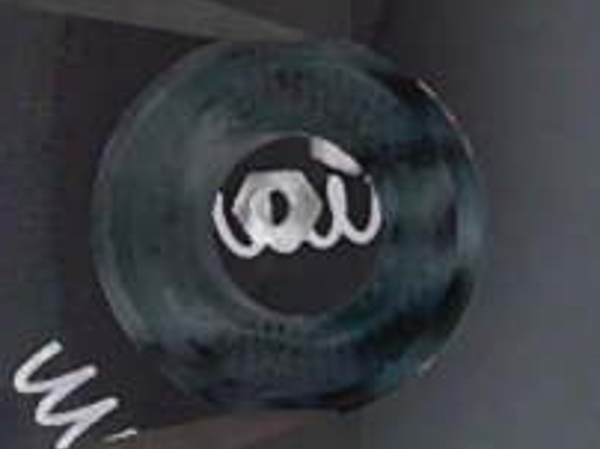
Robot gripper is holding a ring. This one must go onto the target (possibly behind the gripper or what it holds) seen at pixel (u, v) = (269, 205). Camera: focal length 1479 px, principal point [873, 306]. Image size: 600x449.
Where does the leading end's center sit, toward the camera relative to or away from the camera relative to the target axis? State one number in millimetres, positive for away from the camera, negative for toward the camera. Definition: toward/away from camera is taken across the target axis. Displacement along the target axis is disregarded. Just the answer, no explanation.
-5.4
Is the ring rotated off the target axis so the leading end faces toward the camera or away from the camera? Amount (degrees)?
Away, 0.4 degrees
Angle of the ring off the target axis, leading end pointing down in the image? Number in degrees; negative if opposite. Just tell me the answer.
0.3
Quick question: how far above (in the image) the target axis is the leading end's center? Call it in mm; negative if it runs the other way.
-2.5
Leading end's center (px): [303, 226]
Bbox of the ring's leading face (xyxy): [117, 39, 489, 411]
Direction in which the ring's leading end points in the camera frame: [0.00, -0.04, 1.00]
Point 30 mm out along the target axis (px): [154, 199]
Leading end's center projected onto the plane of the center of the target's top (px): [311, 226]
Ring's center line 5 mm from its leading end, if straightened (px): [287, 226]
